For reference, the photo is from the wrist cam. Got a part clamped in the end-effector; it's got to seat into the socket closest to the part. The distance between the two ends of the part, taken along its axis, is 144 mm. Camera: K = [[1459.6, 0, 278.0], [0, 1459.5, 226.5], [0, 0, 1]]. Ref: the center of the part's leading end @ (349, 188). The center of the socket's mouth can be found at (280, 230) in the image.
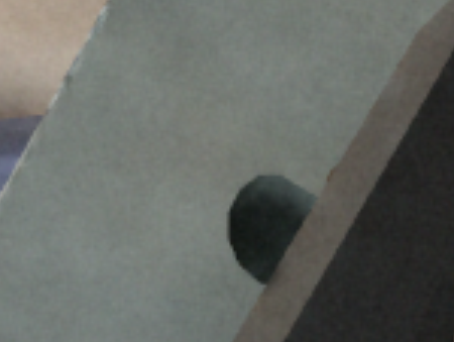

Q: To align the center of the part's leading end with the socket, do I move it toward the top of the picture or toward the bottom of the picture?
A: down

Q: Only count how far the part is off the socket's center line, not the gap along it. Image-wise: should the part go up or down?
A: Down

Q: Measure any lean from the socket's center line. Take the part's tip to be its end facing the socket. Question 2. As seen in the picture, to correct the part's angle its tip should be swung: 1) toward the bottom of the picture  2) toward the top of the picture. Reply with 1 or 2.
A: 1

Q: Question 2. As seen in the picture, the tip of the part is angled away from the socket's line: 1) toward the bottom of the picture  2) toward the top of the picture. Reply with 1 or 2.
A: 2

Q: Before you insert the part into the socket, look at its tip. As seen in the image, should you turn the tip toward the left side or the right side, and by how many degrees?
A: The left side, 10 degrees

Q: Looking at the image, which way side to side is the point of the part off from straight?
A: Right
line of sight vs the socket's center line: 25 deg
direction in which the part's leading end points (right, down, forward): [-0.15, 0.02, 0.99]
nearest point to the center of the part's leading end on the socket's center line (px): (320, 199)
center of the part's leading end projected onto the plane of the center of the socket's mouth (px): (307, 219)
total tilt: 18 deg
